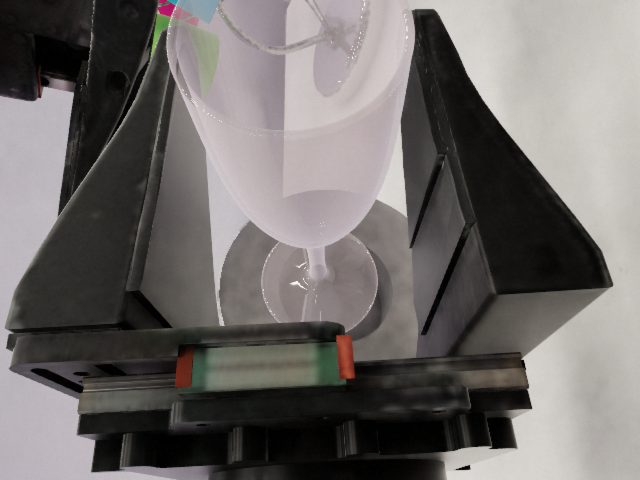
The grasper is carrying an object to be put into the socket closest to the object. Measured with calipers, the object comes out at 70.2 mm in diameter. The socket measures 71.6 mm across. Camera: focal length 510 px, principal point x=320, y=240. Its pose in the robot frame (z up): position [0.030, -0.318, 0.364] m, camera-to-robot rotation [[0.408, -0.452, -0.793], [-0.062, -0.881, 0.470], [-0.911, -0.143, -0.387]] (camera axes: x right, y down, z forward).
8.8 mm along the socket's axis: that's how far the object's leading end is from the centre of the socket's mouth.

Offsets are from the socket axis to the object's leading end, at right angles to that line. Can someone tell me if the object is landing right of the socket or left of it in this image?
It's landing left of it.
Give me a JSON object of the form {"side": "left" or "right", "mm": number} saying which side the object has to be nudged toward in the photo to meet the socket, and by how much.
{"side": "right", "mm": 11}
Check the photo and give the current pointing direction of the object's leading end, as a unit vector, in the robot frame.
[-0.89, 0.14, -0.44]
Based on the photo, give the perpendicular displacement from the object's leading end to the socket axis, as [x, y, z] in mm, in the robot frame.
[3.6, -0.5, -10.9]
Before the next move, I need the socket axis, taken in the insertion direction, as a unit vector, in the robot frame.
[-0.95, 0.00, -0.32]
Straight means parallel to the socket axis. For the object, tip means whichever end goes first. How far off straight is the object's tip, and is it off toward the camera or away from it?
10°, away from the camera
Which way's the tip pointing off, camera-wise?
Away from the camera.
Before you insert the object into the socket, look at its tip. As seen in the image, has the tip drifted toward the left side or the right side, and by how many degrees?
The right side, 5 degrees
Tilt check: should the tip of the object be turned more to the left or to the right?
left
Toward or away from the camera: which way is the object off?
Toward the camera
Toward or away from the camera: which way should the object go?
Away from the camera
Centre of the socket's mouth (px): x=336, y=286
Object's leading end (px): x=319, y=280
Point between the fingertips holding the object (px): x=298, y=60
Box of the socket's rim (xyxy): [279, 236, 392, 342]
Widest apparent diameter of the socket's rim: 115 px
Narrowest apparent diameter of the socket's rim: 104 px
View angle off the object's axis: 15°
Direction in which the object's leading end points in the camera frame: [0.03, 0.34, 0.94]
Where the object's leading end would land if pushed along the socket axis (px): x=318, y=286
